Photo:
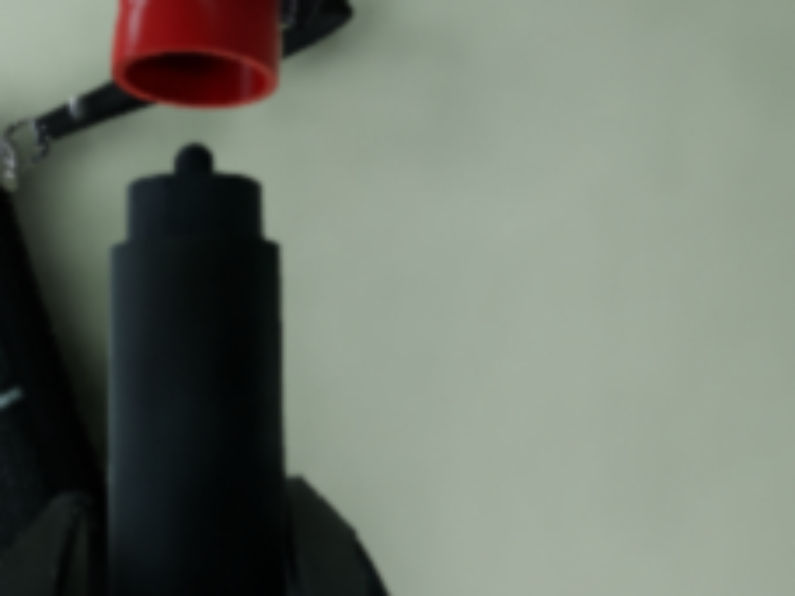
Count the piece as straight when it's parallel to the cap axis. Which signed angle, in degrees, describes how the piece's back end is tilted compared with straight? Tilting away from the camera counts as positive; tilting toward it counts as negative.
+3.2°
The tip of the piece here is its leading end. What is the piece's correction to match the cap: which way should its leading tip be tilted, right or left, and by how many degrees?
Right, 4.3 degrees
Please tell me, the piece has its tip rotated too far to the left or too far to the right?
Too far to the left.
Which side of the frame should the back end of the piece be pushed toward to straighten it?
Left
